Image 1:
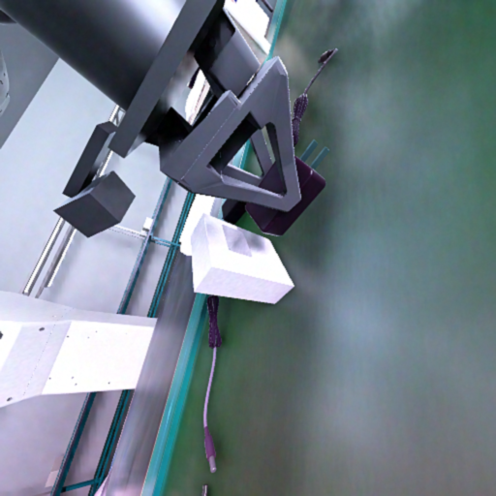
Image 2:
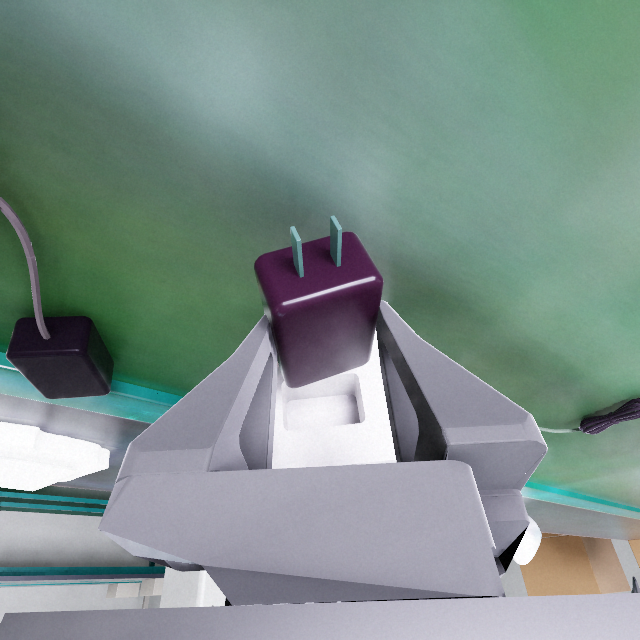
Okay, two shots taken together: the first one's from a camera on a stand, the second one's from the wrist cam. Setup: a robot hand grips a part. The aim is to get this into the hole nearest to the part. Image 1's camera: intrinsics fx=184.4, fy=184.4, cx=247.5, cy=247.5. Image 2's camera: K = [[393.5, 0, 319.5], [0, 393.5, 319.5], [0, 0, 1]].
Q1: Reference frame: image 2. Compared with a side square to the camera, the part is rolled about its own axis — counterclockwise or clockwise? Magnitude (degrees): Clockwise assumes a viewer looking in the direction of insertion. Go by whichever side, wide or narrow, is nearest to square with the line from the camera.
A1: counterclockwise, 18°
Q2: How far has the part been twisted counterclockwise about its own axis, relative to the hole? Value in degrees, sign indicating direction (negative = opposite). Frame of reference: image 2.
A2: 14
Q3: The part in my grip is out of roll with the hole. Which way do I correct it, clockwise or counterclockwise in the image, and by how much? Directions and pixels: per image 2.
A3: Clockwise, by 14°.
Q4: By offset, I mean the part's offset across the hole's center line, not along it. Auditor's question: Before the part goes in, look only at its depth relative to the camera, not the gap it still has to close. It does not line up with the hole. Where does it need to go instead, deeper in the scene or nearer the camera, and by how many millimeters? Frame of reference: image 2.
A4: Nearer the camera, 10.5 mm
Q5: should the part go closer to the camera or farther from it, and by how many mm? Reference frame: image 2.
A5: closer to the camera, 10.5 mm
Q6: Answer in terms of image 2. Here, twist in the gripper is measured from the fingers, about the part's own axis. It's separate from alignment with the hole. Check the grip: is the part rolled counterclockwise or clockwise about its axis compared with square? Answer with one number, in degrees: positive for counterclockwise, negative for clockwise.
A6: 18
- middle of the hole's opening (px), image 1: (236, 240)
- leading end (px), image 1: (261, 222)
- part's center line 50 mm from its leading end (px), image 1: (297, 175)
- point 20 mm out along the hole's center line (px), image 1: (247, 224)
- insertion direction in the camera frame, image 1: [-0.55, 0.70, 0.46]
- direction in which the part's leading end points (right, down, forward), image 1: [-0.55, 0.69, 0.47]
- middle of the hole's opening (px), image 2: (322, 400)
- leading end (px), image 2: (320, 354)
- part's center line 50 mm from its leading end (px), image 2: (318, 284)
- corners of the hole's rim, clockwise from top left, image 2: (281, 380), (358, 372), (366, 422), (283, 431)
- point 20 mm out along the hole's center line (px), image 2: (321, 383)
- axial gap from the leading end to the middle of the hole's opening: 27.4 mm
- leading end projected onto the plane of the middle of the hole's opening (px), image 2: (322, 381)
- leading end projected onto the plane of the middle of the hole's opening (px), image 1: (245, 243)
